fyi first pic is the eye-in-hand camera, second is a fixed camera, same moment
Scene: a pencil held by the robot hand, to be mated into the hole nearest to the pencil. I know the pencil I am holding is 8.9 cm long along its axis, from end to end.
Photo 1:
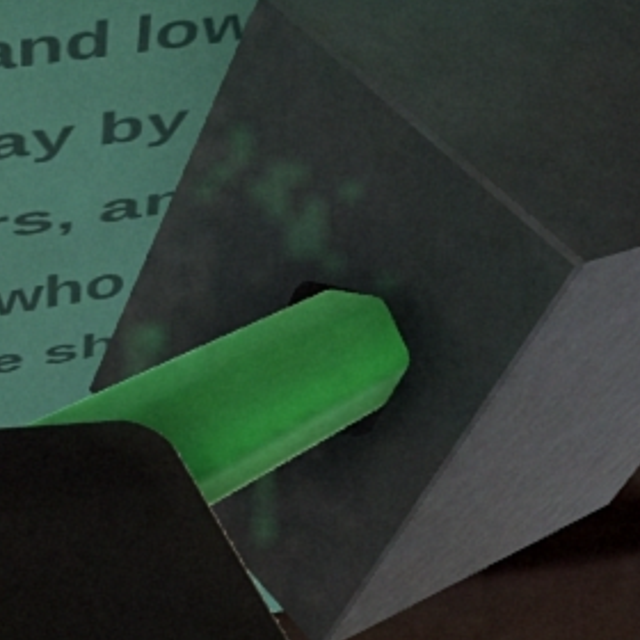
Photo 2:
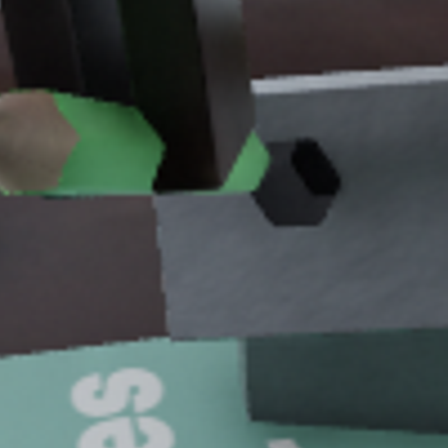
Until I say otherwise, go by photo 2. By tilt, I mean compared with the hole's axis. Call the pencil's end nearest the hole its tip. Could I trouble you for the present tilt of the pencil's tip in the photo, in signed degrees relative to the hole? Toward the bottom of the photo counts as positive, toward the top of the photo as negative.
+7°
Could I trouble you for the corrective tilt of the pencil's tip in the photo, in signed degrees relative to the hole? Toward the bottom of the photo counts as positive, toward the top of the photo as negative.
-7°
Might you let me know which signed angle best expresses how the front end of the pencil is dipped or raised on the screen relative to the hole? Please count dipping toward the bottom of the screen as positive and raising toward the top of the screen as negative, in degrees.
+7°
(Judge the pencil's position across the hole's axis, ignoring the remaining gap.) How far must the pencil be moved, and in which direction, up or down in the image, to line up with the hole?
3.4 mm down
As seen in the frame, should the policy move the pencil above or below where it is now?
Below
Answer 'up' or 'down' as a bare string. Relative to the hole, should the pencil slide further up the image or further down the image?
down
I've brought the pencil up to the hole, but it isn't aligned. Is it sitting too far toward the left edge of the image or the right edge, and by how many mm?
The left edge, 6.4 mm
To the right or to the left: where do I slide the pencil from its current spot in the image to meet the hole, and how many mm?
To the right, 6.4 mm
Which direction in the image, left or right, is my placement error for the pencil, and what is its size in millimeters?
Left, 6.4 mm
